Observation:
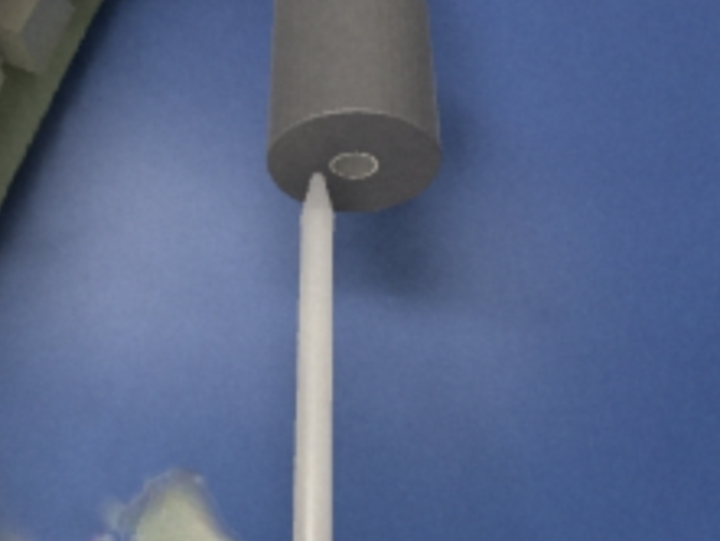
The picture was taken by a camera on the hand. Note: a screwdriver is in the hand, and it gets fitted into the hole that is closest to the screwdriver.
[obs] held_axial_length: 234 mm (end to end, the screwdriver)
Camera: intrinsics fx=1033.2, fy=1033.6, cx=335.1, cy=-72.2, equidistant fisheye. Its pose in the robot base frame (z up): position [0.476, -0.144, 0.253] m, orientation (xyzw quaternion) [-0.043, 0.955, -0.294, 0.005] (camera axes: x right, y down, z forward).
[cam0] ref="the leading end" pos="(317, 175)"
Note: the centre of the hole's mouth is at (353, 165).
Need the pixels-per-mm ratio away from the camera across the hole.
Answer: 2.8

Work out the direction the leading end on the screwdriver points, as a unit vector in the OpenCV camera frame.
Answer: [0.01, -0.58, 0.81]

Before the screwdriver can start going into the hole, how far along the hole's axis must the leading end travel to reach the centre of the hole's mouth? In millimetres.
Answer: 2.9 mm

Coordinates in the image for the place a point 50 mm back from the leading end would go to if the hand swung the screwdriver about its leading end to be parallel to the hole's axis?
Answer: (316, 403)

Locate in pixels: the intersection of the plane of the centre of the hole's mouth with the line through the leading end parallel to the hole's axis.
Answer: (317, 164)

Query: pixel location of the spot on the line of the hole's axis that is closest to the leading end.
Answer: (354, 177)

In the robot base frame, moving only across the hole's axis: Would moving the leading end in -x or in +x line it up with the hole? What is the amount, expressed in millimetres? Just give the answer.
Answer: -x, 7.4 mm

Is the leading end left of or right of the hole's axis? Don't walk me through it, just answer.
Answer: Left

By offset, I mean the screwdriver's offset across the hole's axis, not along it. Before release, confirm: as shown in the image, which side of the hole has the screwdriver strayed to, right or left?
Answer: Left

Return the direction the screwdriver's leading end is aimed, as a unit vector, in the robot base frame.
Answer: [0.06, -0.94, -0.34]

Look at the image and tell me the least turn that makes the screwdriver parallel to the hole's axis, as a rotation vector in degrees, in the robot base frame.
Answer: [-5, -1, 1]

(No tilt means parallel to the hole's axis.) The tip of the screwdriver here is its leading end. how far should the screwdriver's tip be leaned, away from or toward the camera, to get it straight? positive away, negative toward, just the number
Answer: -6°

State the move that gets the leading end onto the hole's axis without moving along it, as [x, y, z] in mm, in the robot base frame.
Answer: [-7.4, -0.5, -0.4]

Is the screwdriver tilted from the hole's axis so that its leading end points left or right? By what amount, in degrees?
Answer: Right, 1°
